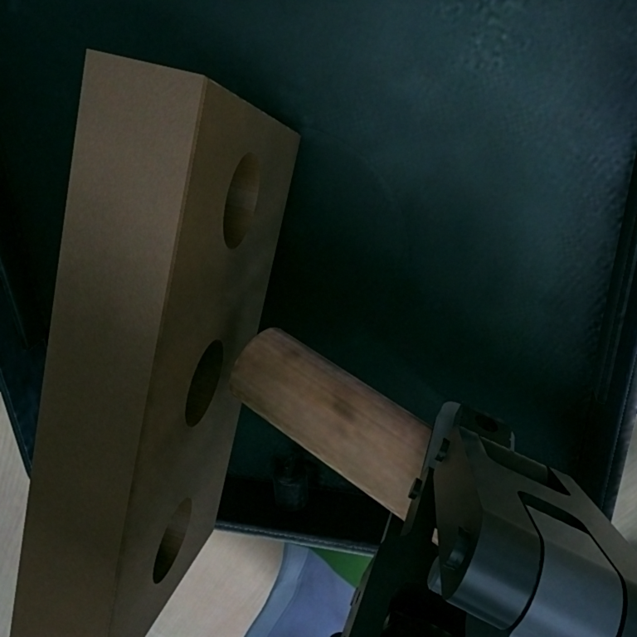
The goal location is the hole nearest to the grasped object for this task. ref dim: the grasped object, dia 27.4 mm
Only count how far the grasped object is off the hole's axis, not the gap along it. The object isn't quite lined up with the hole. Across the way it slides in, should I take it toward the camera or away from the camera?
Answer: toward

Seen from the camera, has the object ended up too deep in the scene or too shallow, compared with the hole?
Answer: Too deep

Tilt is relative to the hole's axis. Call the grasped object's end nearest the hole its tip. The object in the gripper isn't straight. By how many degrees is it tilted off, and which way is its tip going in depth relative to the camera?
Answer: 13°, tip away from the camera

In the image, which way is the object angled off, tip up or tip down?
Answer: Tip up

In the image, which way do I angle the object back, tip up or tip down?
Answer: Tip down

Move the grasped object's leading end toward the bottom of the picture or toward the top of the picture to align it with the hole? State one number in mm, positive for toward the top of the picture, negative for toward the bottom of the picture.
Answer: -11.6

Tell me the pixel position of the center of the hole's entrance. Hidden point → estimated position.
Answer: [205, 383]

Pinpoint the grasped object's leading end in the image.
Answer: [255, 360]

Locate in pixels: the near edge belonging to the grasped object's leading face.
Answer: [239, 352]

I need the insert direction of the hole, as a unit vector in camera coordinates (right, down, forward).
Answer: [-0.96, -0.27, 0.12]

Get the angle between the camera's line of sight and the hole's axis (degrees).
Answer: 74

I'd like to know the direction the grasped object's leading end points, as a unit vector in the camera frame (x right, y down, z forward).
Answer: [-0.79, -0.49, 0.36]

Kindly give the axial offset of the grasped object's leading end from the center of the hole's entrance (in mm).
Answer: 11.6

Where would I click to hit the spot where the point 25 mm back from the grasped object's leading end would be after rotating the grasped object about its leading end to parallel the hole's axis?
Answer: [325, 381]

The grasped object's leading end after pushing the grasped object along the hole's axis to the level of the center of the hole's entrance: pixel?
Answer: [223, 351]
